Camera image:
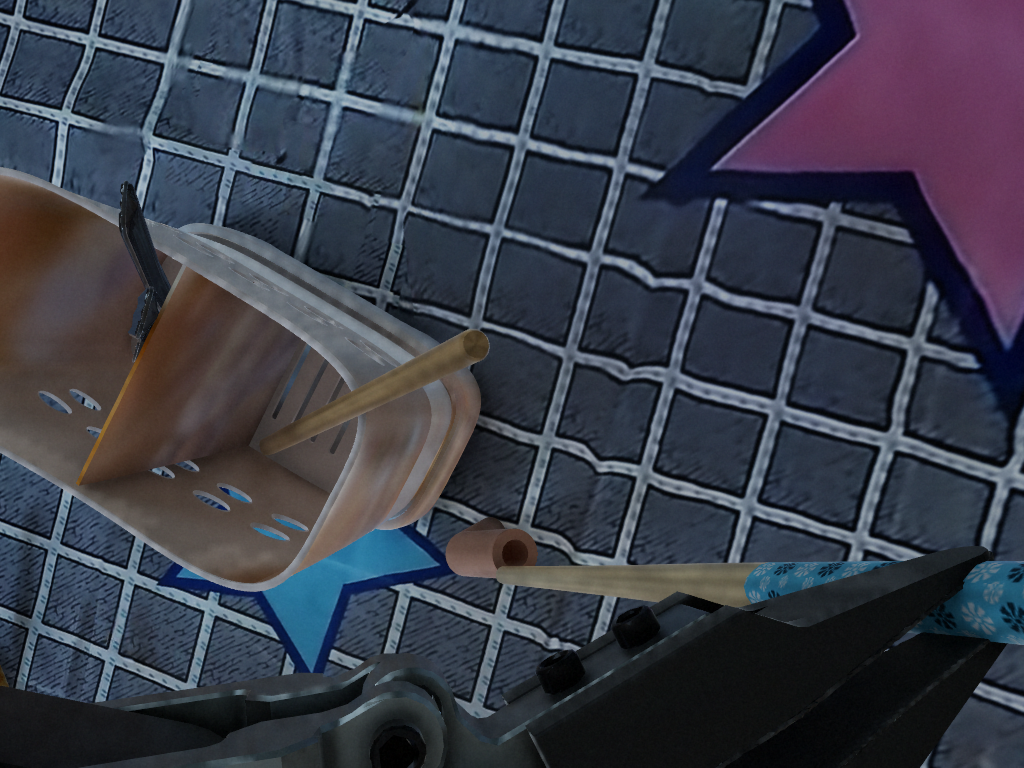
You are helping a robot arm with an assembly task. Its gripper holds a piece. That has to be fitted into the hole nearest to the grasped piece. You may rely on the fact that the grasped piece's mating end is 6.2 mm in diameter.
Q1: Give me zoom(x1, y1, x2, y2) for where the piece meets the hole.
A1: zoom(450, 540, 570, 660)
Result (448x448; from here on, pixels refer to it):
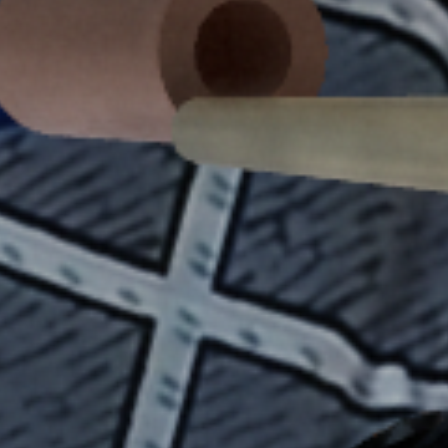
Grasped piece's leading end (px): [198, 130]
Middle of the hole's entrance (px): [243, 51]
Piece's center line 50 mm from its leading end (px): [384, 140]
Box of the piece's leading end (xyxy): [167, 97, 229, 163]
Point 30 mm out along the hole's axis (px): [388, 52]
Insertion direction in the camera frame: [-0.40, 0.17, 0.90]
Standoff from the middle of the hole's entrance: 2.8 mm
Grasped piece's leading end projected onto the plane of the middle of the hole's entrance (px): [186, 129]
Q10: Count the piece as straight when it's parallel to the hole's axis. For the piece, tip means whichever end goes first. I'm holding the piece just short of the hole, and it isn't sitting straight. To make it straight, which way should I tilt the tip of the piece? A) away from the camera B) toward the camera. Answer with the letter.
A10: B
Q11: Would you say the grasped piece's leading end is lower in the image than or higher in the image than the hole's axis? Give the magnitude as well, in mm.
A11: Lower, 7.0 mm
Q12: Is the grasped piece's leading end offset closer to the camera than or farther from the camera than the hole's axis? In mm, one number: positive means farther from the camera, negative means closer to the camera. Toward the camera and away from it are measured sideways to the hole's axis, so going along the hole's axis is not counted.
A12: -5.4
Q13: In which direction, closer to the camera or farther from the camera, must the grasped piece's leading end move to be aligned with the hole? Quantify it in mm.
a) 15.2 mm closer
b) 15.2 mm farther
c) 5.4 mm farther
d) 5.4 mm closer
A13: c
